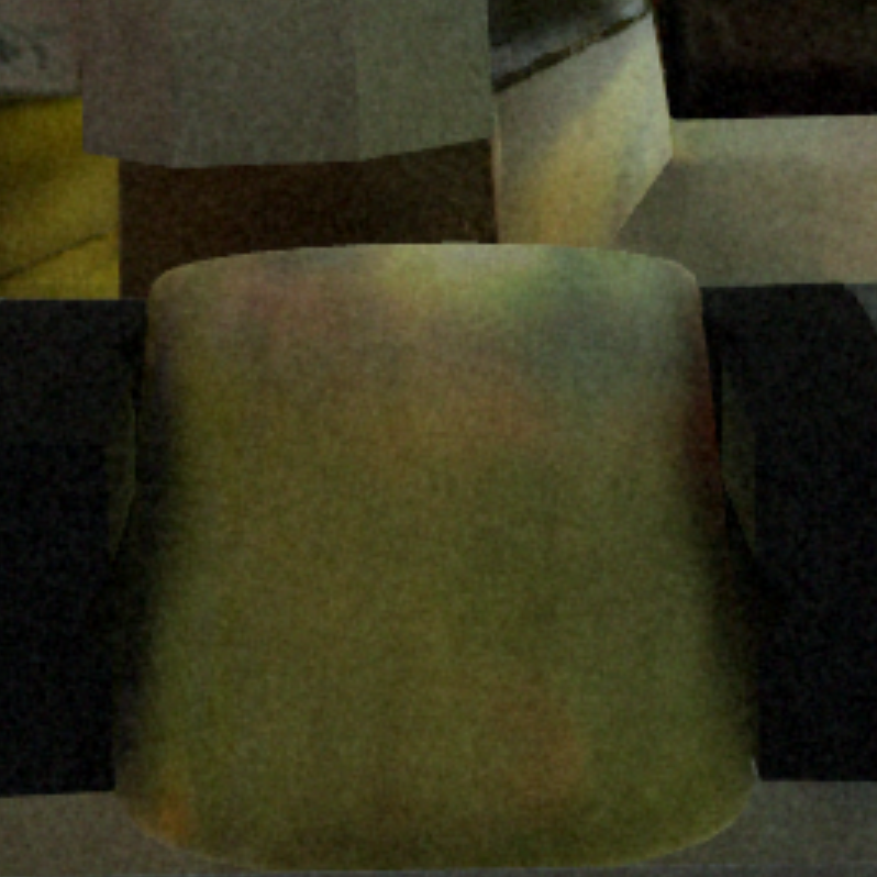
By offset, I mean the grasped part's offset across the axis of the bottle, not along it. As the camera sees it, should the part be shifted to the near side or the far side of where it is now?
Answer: the far side
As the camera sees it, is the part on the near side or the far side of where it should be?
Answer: the near side
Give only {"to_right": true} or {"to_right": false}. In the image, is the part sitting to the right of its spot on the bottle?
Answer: {"to_right": true}
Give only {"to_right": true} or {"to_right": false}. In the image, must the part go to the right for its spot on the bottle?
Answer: {"to_right": false}
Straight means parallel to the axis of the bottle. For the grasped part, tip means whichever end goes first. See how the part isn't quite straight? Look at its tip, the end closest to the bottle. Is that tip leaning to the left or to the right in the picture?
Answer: Right
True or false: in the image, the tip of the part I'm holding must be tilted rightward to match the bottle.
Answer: False
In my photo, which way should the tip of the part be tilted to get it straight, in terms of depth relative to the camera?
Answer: Toward the camera
